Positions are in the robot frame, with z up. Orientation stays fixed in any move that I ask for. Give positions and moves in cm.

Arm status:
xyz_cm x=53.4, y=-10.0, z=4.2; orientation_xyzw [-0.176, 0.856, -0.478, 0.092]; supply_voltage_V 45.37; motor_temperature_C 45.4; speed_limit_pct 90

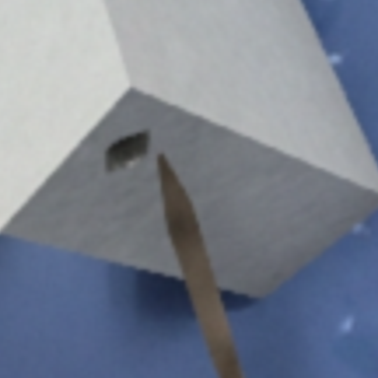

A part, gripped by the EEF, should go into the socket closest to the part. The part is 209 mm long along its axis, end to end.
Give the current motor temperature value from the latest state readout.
45.4 C
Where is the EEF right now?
x=53.4, y=-10.0, z=4.2
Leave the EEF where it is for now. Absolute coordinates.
x=53.4, y=-10.0, z=4.2
